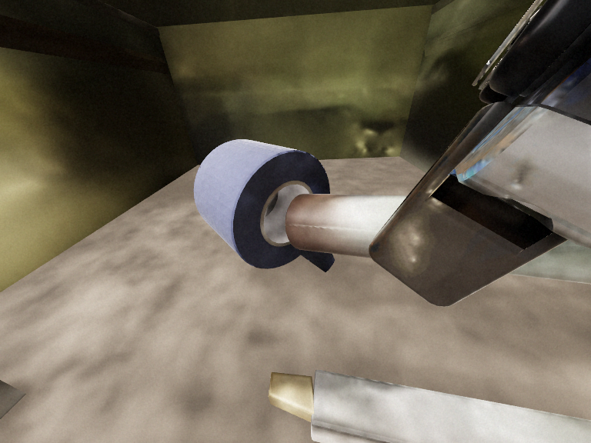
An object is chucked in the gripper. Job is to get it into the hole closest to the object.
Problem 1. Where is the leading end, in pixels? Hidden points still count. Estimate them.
[303, 221]

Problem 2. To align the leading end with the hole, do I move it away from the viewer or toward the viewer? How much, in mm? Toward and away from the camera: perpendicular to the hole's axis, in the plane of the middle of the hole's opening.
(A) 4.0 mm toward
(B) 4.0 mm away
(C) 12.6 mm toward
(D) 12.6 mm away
A

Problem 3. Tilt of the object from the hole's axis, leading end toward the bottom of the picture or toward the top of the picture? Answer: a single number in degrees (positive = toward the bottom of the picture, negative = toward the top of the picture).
19

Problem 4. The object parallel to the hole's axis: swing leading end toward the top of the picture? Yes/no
yes

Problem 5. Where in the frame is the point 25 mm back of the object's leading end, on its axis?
[363, 226]

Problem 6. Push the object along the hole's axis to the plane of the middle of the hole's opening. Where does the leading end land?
[295, 217]

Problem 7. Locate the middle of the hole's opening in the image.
[290, 215]

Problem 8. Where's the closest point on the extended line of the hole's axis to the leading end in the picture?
[297, 219]

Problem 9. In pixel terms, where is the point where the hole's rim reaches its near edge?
[268, 203]

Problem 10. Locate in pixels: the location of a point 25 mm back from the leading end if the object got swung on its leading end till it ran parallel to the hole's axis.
[355, 250]

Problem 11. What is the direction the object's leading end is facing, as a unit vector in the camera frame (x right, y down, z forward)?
[-0.77, -0.06, 0.64]

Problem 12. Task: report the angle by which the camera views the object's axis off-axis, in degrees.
53

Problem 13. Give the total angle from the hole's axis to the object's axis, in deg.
19
